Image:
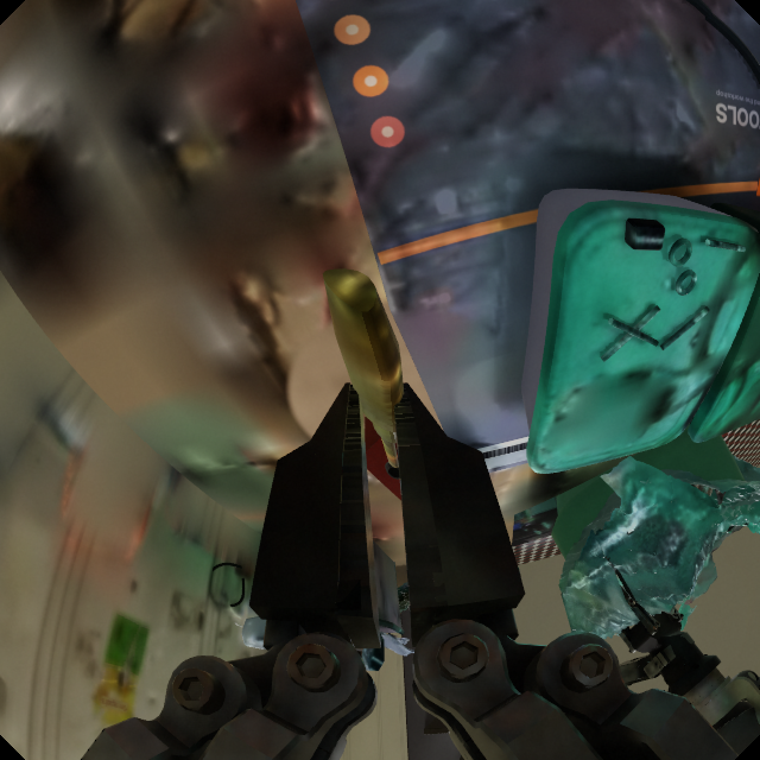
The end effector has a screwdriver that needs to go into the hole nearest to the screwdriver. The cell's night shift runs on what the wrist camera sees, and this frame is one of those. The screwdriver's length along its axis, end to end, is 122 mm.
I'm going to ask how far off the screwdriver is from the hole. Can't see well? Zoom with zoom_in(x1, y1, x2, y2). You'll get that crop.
zoom_in(360, 410, 480, 530)
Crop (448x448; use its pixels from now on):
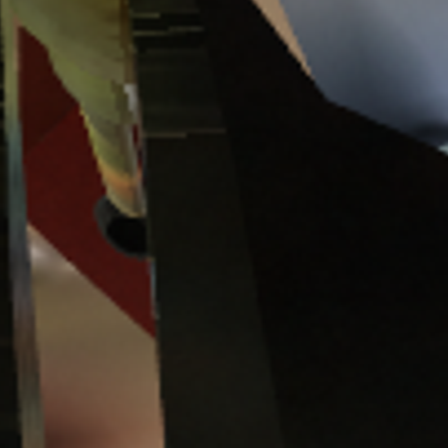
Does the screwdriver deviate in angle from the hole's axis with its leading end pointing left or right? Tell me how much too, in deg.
Right, 1°
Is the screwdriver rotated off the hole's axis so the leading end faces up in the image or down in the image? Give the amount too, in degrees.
Down, 6°
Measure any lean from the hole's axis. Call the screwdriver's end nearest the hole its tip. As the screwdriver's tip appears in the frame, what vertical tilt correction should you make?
Tip tilted up
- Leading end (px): (126, 196)
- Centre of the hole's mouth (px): (128, 225)
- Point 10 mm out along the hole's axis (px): (127, 219)
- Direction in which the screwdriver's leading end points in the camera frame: [0.08, 0.42, 0.90]
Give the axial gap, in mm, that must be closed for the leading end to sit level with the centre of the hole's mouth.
Hard to tell when looking along the axis: about 34 to 55 mm. A side view would help.
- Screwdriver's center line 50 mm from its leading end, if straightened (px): (115, 136)
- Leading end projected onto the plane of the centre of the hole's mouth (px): (130, 222)
